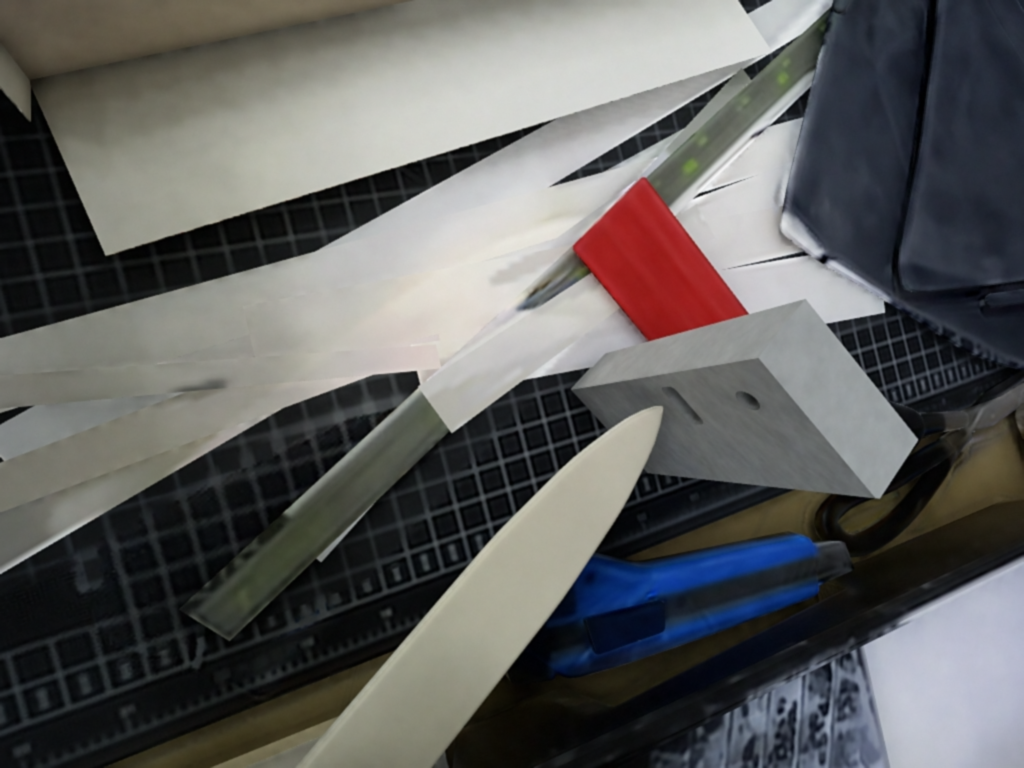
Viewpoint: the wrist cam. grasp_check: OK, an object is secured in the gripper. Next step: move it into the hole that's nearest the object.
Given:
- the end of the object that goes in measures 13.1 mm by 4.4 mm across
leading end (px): [660, 406]
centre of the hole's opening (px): [682, 405]
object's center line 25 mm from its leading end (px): [609, 468]
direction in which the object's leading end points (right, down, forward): [0.65, -0.69, 0.31]
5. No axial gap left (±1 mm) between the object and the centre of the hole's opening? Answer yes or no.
no
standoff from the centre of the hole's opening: 3 mm
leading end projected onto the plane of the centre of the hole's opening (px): [666, 399]
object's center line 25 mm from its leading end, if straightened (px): [607, 468]
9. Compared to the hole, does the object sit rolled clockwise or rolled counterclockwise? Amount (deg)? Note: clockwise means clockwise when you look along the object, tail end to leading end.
2 deg counterclockwise
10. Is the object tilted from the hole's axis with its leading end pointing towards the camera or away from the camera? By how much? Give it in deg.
1 deg away
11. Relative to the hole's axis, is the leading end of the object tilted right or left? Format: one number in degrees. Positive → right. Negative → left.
-1
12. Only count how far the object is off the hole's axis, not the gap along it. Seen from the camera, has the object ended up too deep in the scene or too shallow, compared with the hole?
Too deep
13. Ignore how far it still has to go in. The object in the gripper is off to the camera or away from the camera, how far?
Away from the camera, 4 mm.
